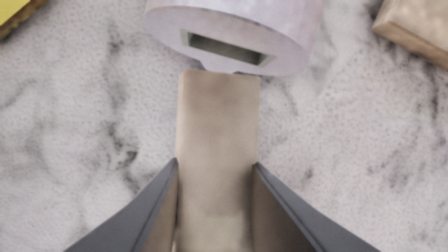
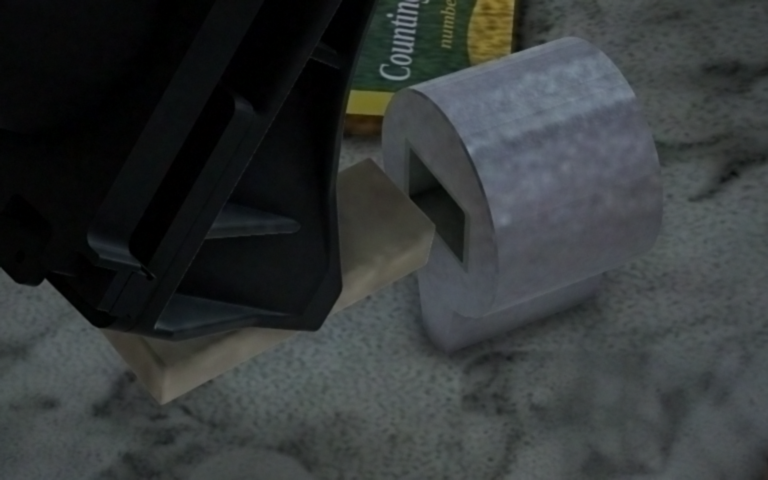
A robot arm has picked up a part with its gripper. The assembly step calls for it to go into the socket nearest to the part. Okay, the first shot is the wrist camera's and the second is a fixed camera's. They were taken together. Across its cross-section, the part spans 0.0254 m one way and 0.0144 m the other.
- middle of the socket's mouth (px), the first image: (226, 50)
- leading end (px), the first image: (218, 76)
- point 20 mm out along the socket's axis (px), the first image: (212, 106)
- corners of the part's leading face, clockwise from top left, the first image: (184, 67), (261, 76), (245, 82), (178, 76)
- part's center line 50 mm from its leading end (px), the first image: (211, 223)
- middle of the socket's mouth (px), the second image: (436, 205)
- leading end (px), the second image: (399, 209)
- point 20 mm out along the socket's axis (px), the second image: (360, 230)
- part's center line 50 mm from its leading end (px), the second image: (225, 298)
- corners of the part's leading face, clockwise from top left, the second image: (370, 155), (437, 225), (428, 264), (362, 195)
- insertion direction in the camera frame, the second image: [0.89, -0.31, 0.34]
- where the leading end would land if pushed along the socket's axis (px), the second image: (435, 197)
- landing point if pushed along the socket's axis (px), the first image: (225, 48)
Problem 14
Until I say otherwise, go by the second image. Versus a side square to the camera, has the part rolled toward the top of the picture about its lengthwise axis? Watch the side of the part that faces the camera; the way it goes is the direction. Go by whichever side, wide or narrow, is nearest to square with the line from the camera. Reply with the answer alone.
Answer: yes
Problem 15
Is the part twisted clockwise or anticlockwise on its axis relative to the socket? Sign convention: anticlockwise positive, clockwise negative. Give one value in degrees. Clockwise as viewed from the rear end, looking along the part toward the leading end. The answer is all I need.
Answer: -10.5
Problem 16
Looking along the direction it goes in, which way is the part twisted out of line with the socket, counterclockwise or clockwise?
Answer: It's twisted 10.5° clockwise out of line.
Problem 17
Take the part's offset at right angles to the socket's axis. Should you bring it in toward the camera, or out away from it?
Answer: Out away from it
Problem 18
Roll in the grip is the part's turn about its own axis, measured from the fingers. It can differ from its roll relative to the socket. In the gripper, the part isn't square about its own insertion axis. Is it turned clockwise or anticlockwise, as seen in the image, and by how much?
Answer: clockwise, 11.8°
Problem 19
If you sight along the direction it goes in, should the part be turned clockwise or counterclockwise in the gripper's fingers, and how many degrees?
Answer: Counterclockwise, 11.8 degrees
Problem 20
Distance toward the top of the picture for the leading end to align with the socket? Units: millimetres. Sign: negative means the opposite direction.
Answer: -1.7
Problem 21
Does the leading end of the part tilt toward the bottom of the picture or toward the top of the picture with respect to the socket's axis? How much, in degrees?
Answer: up, 7.1°
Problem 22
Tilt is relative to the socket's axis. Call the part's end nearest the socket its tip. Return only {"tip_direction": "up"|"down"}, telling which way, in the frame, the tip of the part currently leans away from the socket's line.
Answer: {"tip_direction": "up"}
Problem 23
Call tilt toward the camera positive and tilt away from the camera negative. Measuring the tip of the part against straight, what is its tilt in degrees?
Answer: -9.2°
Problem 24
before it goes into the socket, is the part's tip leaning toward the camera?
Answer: no
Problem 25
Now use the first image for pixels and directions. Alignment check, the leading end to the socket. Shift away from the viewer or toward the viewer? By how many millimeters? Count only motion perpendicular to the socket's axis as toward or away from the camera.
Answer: away, 2.0 mm
